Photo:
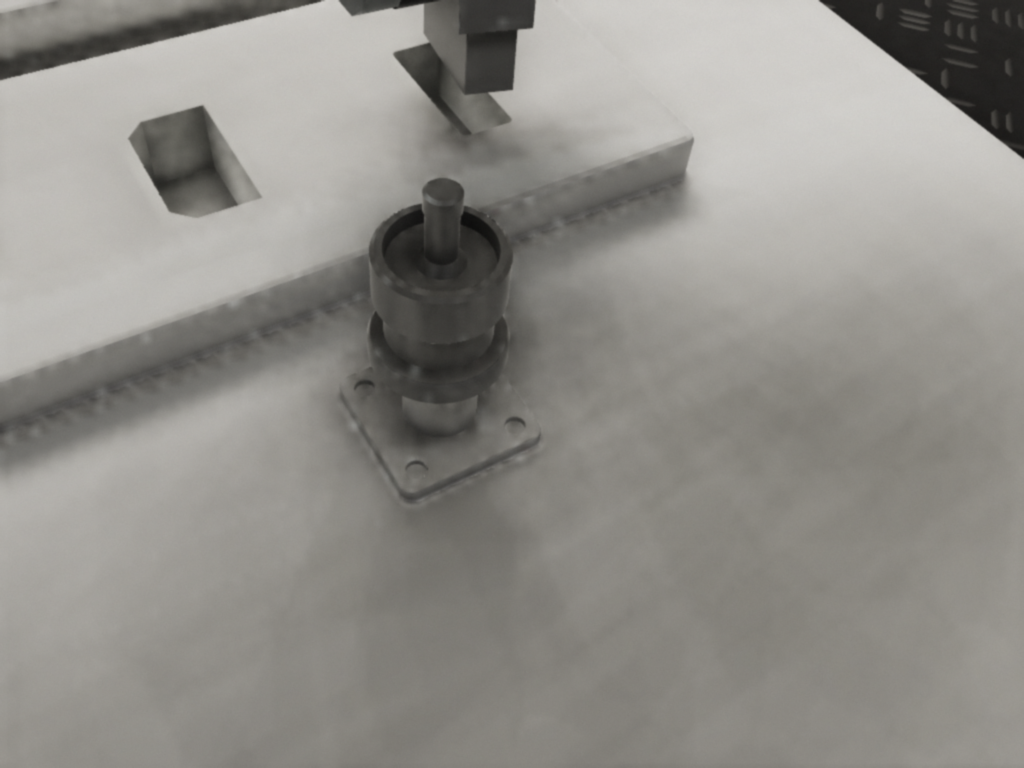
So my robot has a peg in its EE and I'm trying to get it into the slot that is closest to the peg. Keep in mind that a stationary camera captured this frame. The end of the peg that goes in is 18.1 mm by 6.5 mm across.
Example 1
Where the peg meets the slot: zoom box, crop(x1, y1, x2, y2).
crop(300, 0, 600, 300)
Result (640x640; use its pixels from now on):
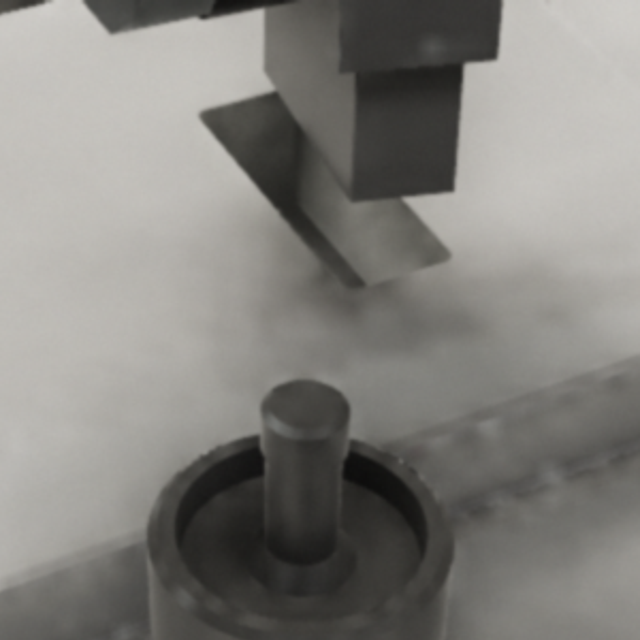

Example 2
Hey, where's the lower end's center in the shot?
(355, 128)

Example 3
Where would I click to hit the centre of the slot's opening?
(322, 182)

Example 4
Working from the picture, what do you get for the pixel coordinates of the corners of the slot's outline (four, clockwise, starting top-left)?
(195, 111), (299, 83), (455, 257), (346, 291)

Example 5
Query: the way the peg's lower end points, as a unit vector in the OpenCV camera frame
[-0.07, 0.73, 0.68]

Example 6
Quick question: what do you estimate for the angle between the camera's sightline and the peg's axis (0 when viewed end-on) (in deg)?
65°

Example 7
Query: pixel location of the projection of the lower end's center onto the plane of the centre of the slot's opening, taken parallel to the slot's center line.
(350, 222)

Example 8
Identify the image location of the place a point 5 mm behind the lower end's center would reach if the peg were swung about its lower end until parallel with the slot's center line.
(358, 56)

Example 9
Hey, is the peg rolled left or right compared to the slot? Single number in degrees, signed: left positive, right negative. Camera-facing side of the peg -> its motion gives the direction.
12

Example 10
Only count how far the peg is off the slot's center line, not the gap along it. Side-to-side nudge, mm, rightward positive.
-1.9 mm

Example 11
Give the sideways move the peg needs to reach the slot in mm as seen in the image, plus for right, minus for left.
-1.9 mm

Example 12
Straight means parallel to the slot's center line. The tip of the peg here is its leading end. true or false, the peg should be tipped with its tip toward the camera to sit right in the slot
false

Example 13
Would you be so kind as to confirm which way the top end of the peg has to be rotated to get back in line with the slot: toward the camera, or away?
Toward

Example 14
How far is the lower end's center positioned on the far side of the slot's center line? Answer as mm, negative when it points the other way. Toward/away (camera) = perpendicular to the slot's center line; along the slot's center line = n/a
-4.0

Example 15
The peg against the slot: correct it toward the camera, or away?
away

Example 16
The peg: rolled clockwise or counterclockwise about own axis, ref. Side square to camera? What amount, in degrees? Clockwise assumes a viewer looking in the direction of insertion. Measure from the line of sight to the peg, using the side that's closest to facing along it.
counterclockwise, 19°

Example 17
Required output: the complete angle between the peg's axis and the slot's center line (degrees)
9°
